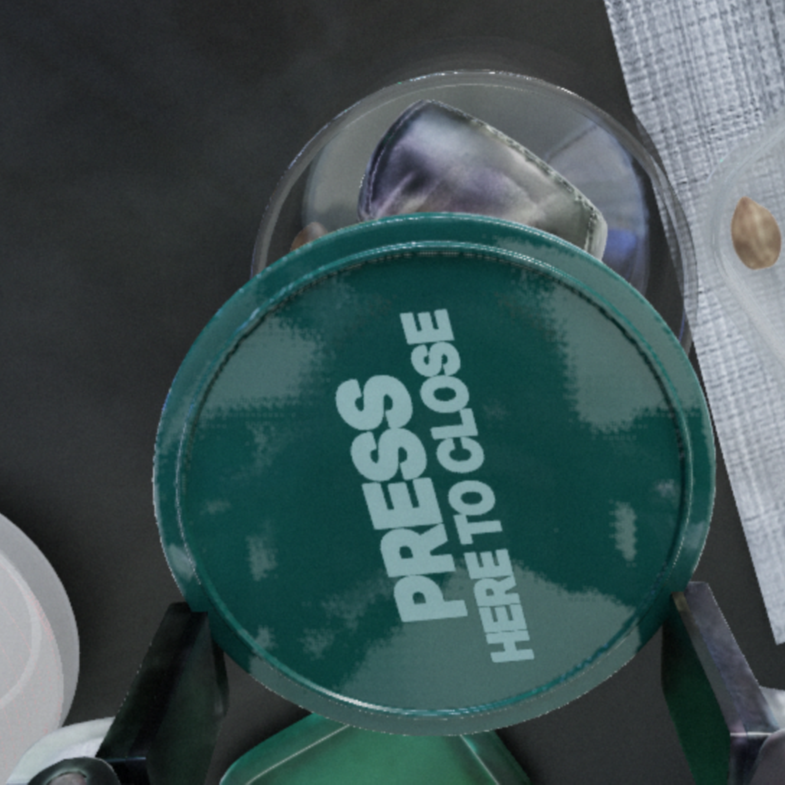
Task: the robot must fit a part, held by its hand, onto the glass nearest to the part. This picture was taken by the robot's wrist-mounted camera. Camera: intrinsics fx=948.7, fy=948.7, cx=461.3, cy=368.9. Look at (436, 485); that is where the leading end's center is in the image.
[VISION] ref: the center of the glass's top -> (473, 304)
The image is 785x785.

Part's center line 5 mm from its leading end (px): (435, 498)
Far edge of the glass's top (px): (455, 513)
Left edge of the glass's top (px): (246, 286)
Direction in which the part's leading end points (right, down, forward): [-0.02, -0.29, 0.96]
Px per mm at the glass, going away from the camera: 6.2

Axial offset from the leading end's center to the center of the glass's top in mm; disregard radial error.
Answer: Hard to tell when looking along the axis: about 0 to 13 mm. A side view would settle it.
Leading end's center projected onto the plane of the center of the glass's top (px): (437, 472)
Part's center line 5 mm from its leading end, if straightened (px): (434, 497)
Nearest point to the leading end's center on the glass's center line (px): (472, 311)

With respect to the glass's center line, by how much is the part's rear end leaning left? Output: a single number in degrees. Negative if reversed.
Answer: -2

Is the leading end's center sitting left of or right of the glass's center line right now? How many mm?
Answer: Left, 4 mm

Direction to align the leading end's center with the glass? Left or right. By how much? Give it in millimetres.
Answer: Right, 4 mm

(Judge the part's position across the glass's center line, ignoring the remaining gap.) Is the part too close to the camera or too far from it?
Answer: Too far
